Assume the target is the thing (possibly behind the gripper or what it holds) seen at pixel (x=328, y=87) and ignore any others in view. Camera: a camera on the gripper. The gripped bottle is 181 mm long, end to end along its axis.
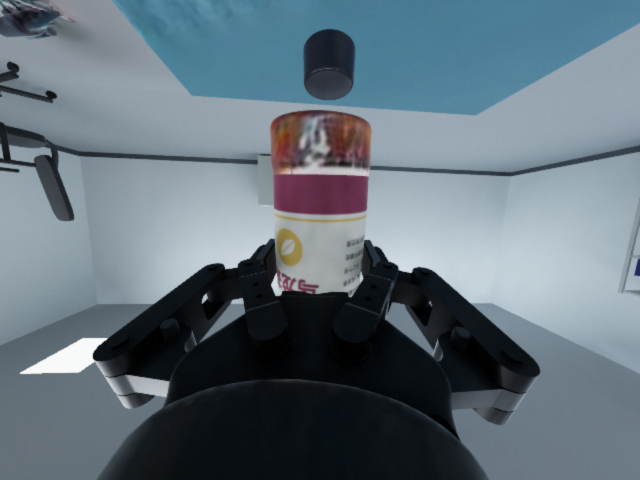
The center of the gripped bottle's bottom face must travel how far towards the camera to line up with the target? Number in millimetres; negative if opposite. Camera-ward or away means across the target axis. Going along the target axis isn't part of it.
1.6

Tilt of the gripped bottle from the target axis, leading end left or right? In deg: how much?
left, 0.5°

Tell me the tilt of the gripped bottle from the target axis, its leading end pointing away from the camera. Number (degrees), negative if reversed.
-9.6

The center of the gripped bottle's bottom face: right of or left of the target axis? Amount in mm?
left, 4.0 mm
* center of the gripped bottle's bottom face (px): [320, 124]
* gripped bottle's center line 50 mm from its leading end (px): [319, 204]
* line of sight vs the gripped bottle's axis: 75.8°
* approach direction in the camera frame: [0.03, -0.99, -0.13]
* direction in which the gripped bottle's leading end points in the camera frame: [0.02, -0.96, -0.29]
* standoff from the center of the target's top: 20.4 mm
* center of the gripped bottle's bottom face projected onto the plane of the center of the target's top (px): [321, 88]
